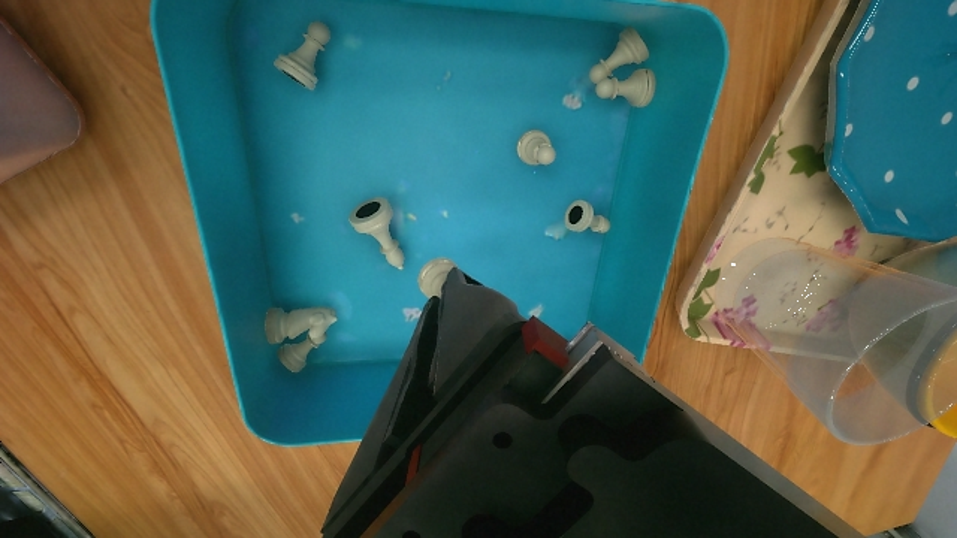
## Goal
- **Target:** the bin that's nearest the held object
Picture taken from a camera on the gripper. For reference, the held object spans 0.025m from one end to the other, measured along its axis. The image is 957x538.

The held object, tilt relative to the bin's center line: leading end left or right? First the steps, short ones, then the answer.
Leading end at [437, 276]
10 mm back along its center line: [448, 289]
If it were straight, that would be at [440, 289]
The difference has a component of 7.6 px right
At about 2.8 px/mm, that's 7.6 / 2.8 = 2.7 mm
Its back end leans asin(2.7 / 10) = 16° that way, so its leading end points left
Final answer: Left

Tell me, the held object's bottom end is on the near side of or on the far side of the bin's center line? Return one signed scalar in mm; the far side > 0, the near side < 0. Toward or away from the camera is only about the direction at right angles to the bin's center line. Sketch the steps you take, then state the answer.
Leading end at [437, 276], bin at [463, 261]
Gap along the axis ≈ 4.0 mm
Pushed straight in, it lands at [436, 271]
Its miss has a component of 3.3 px to the far side
Scale that way ≈ 2.32 px/mm
Offset = 3.3 / 2.32 = 1.4 mm
Final answer: 1.4

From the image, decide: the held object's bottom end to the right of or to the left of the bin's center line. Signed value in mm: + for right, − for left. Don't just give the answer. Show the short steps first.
Leading end at [437, 276], bin at [463, 261]
Gap along the axis ≈ 4.0 mm
Pushed straight in, it lands at [436, 271]
Its miss has a component of 28.5 px left
Scale that way ≈ 2.6 px/mm
Offset = 28.5 / 2.6 = 11.0 mm
Final answer: -11.0

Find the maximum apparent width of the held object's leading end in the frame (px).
43

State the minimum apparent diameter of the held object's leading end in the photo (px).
34

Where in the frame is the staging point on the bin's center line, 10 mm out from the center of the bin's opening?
[467, 272]

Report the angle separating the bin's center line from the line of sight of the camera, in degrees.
26

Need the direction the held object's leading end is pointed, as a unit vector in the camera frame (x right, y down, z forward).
[-0.46, -0.46, 0.76]
